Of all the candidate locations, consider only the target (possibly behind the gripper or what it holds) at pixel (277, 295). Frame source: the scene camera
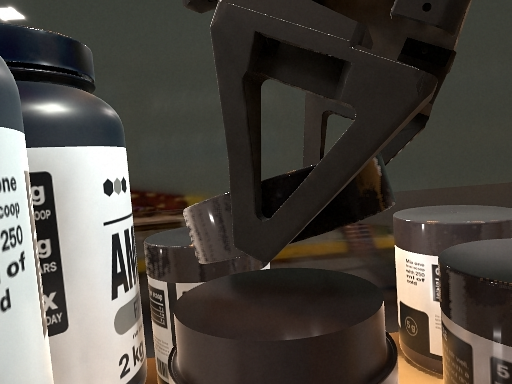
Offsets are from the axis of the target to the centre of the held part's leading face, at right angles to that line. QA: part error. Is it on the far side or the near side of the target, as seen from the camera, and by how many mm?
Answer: Far side, 23.3 mm
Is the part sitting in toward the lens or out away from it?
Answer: out
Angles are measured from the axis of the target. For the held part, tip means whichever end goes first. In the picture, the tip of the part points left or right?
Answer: right
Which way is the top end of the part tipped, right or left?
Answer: It's tipped left.
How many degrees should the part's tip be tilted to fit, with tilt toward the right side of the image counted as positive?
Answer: -13°
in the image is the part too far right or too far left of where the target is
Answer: too far right
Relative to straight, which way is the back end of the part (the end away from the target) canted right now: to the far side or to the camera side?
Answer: Far side
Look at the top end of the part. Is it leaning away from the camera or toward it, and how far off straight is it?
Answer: Away from the camera, 6 degrees
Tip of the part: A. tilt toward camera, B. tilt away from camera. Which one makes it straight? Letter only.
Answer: B
